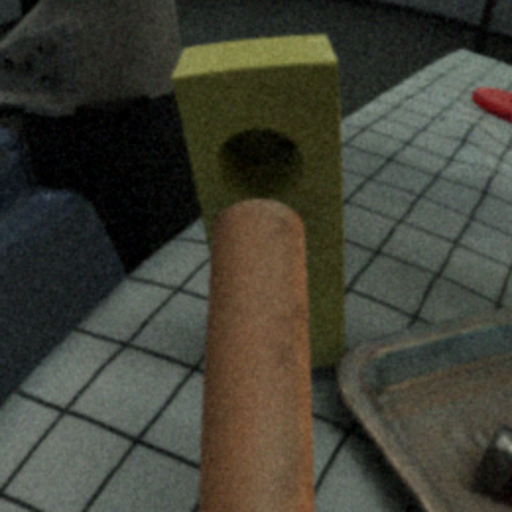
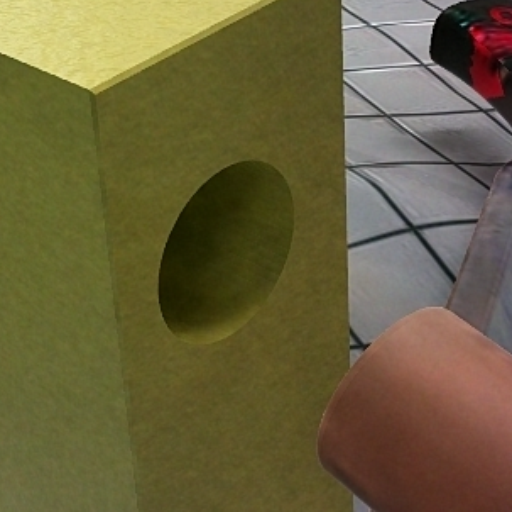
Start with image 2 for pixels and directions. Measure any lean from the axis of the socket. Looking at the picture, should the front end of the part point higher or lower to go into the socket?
lower
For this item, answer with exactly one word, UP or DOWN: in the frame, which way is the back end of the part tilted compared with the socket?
DOWN
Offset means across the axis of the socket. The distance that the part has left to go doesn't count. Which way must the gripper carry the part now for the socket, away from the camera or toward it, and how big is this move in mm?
Toward the camera, 5.5 mm.
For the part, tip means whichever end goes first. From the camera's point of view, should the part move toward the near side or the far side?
Toward the near side.
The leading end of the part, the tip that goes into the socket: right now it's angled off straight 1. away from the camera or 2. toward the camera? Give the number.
2
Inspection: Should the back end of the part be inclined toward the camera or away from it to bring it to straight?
The back end should be inclined 8° toward the camera.
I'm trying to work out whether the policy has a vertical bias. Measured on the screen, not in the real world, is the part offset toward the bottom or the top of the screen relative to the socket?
Bottom
